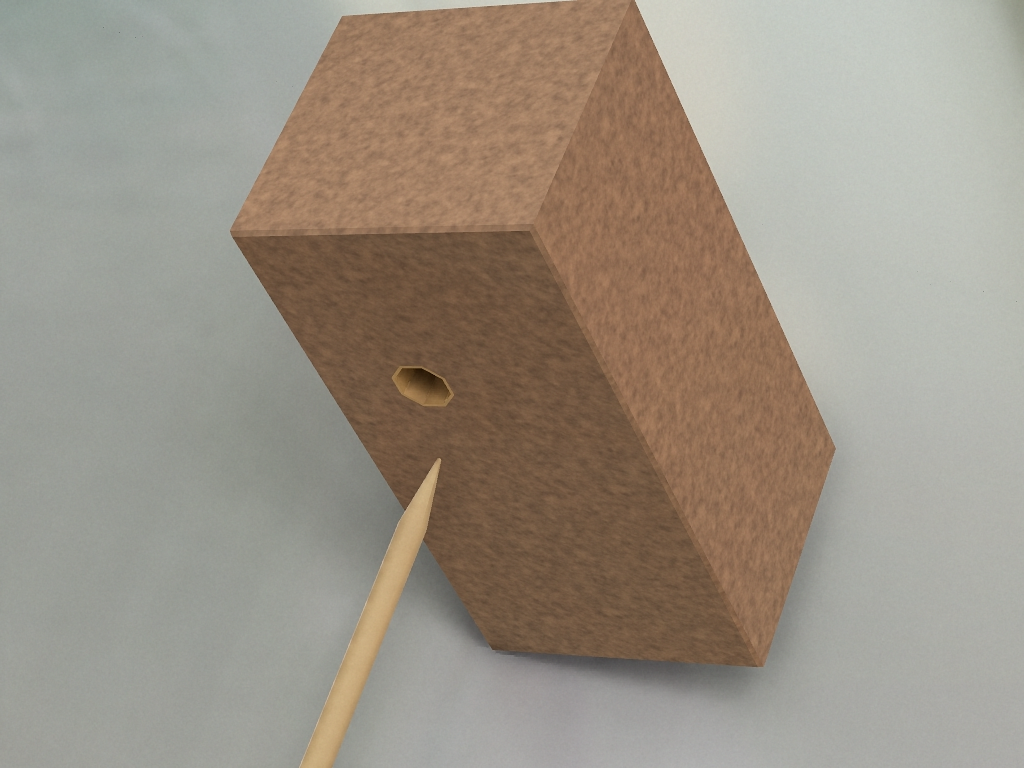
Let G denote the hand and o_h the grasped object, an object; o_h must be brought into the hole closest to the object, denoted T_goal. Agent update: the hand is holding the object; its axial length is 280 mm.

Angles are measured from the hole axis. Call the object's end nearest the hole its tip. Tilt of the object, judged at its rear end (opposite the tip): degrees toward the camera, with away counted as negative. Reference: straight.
-4°
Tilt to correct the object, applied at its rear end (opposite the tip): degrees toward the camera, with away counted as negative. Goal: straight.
4°
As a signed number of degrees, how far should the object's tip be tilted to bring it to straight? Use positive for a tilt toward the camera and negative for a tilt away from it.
-4°
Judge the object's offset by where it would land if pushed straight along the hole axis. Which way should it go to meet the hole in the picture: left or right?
Left
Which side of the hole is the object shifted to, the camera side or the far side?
The far side, 7.6 mm.
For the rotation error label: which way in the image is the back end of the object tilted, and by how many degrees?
Right, 2°
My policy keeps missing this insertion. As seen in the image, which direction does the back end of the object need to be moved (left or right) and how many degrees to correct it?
Left, 2 degrees
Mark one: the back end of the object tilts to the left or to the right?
right
